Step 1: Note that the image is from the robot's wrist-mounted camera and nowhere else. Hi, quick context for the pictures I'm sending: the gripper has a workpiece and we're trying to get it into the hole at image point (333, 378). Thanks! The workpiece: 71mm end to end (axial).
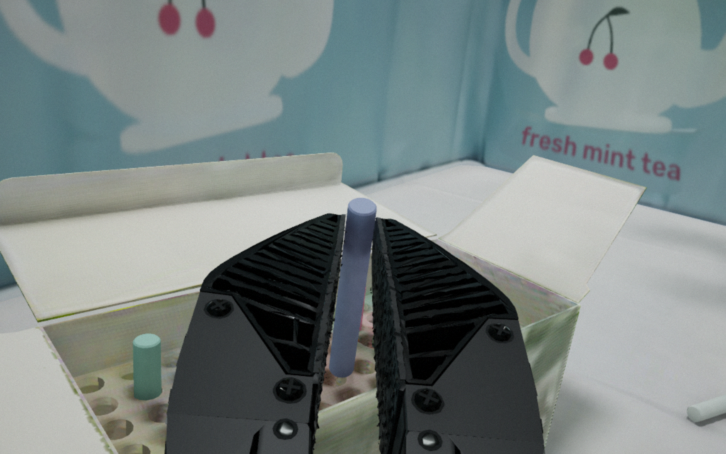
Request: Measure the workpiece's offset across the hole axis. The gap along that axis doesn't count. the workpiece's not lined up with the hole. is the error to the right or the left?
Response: to the right
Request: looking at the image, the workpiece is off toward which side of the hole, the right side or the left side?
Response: the right side
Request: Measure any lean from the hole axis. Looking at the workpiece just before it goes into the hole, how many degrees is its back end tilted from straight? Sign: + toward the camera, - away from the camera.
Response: +20°
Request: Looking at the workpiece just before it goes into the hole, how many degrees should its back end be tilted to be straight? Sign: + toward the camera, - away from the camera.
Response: -20°
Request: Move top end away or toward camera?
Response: away
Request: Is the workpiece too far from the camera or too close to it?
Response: Too far from the camera, by 4 mm.
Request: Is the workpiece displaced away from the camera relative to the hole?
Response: Yes
